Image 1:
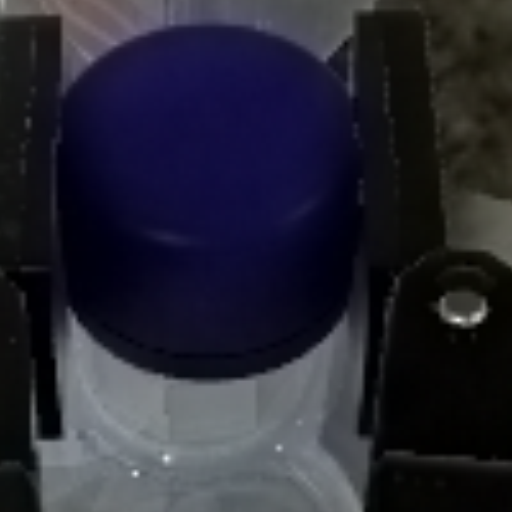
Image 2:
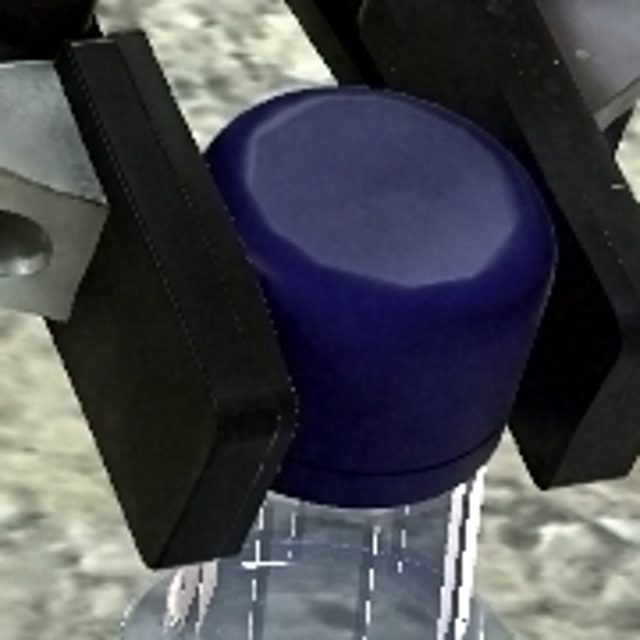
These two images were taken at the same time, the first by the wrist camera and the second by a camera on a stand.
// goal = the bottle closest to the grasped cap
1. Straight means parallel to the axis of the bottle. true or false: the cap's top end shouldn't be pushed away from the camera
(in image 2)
false
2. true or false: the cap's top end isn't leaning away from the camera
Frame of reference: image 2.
true
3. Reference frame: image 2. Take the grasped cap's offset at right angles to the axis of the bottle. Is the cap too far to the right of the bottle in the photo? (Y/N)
N
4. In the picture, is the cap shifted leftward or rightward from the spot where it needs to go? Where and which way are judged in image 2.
It's shifted leftward.
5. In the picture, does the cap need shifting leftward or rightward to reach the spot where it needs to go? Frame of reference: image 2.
It needs shifting rightward.
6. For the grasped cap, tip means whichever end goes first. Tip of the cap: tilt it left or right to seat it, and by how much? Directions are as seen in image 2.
Right by 8°
